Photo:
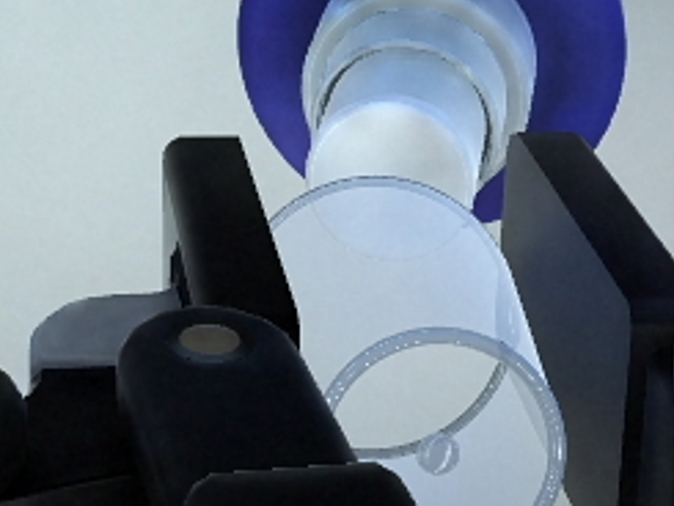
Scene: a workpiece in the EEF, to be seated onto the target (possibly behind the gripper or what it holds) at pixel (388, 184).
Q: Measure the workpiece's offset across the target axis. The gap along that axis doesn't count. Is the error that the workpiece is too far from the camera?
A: Yes
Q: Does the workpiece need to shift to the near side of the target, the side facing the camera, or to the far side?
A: near
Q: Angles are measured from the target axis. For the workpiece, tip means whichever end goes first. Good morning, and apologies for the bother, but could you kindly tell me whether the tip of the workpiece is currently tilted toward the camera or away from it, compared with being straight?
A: Away
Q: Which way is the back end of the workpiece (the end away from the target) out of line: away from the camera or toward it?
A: Toward it
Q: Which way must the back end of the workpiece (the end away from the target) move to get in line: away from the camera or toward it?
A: Away from the camera
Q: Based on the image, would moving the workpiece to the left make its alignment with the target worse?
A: No
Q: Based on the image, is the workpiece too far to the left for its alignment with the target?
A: No
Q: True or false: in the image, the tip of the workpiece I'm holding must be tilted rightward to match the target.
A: True
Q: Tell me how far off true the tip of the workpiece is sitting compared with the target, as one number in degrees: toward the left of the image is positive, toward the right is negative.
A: 13°
